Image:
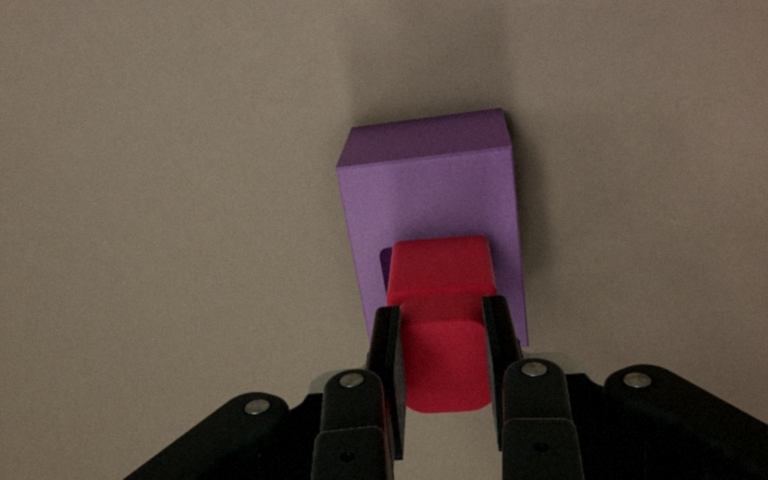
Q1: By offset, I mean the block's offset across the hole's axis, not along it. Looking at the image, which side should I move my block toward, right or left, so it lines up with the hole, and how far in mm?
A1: Left, 4 mm

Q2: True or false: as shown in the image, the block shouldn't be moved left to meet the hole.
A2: False

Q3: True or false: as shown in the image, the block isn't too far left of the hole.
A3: True

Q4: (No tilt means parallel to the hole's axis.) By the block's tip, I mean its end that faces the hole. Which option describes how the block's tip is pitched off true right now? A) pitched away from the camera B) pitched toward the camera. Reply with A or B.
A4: A

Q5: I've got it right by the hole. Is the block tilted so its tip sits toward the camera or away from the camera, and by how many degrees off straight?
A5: Tip away from the camera, 5.4°

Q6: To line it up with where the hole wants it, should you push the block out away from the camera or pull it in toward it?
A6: Push out

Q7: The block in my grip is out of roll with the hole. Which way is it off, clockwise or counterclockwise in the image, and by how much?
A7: Clockwise, by 2.5°.

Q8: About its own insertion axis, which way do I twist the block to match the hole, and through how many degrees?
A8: Counterclockwise, through 2.5 degrees.
